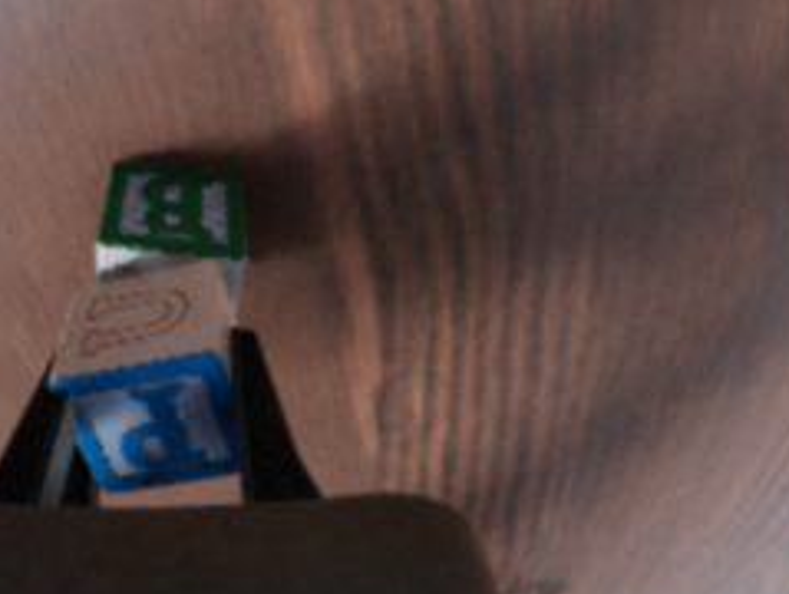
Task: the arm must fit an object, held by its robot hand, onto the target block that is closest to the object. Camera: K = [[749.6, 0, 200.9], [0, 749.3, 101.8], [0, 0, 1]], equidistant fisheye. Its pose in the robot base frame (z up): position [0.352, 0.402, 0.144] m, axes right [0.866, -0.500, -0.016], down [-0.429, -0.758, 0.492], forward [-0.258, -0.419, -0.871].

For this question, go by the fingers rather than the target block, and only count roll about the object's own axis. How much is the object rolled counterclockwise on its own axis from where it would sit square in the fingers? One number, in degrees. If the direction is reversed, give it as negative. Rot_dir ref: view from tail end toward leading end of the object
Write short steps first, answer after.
Across its leading end, its midline runs from (96, 344) to (235, 316)
Square in the fingers, that would run from (92, 333) to (237, 327)
So it's rolled about 11° counterclockwise
So: 11

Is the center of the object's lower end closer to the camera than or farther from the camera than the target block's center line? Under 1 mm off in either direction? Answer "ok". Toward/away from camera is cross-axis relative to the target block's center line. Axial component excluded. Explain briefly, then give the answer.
Leading end at (164, 331), target block at (165, 304)
Gap along the axis ≈ 5.1 mm
Pushed straight on, it lands at (165, 314)
Its miss has a component of 9.9 px farther from the camera
Scale that way ≈ 3.26 px/mm
Offset = 9.9 / 3.26 = 3.0 mm
So: Farther

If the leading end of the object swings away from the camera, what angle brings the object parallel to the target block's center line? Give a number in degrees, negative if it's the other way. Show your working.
If it were straight, the object would be seen about 47° from end-on
It's seen about 37° from end-on
Its tail end leans 47 - 37 = 10° closer to the camera, so its leading end points farther from the camera
So: -10

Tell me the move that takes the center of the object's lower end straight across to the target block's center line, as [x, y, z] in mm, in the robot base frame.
[1.6, 2.6, 0.0]

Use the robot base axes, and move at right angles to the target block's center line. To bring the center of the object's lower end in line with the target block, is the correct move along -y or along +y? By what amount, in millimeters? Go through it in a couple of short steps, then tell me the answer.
Move right ≈ -0.2 mm, along [0.82, -0.57, 0.00]
Move farther from the camera ≈ -3.0 mm, along [-0.57, -0.82, 0.00]
y: -0.2 × -0.57 + -3.0 × -0.82 = 2.6 mm
So: 2.6 mm +y

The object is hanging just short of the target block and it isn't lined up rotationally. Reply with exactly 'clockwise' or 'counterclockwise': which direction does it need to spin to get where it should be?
clockwise

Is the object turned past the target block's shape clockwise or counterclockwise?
counterclockwise

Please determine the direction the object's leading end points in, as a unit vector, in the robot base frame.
[-0.09, -0.15, -0.98]

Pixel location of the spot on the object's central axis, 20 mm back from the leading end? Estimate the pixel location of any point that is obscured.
(158, 393)

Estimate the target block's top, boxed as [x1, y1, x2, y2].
[93, 242, 247, 356]

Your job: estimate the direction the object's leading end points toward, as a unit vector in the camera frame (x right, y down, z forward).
[0.01, -0.33, 0.94]

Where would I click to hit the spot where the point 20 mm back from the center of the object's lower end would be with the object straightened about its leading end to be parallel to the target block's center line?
(159, 406)

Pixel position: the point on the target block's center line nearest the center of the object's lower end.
(164, 321)
